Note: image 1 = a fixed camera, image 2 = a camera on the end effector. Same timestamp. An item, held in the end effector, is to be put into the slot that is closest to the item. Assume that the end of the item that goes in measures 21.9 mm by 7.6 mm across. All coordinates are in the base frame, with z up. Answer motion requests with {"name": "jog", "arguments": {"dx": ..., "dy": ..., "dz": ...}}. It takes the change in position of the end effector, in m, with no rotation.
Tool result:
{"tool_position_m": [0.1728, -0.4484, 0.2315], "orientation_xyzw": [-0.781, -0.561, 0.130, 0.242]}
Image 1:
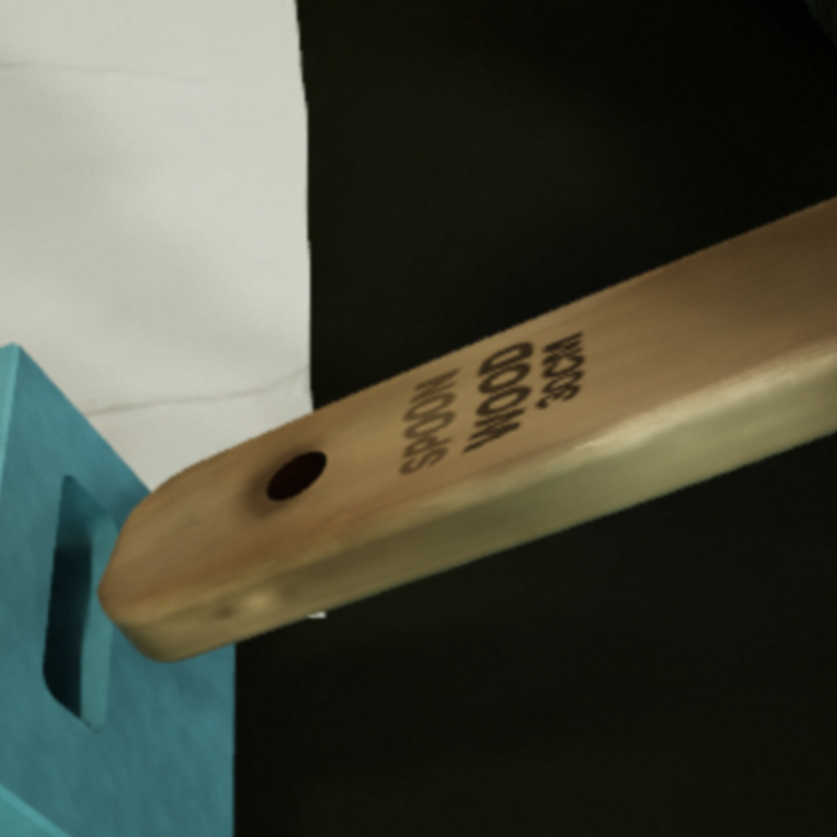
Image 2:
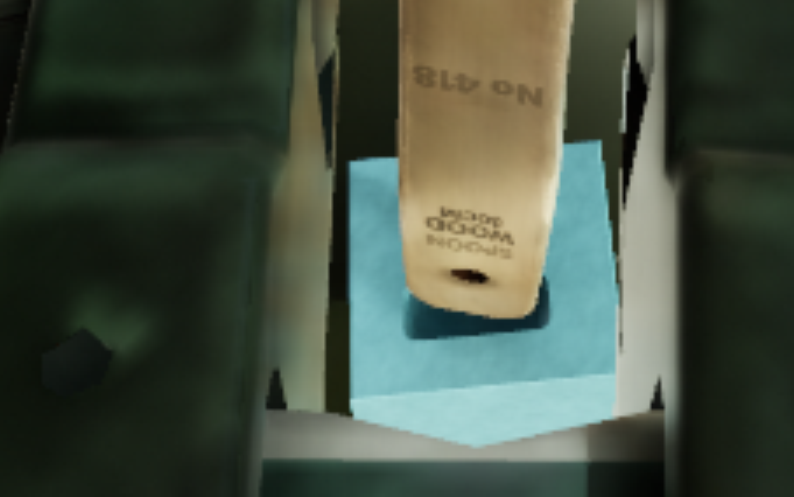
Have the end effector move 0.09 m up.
{"name": "jog", "arguments": {"dx": 0.0000, "dy": 0.0000, "dz": 0.0900}}
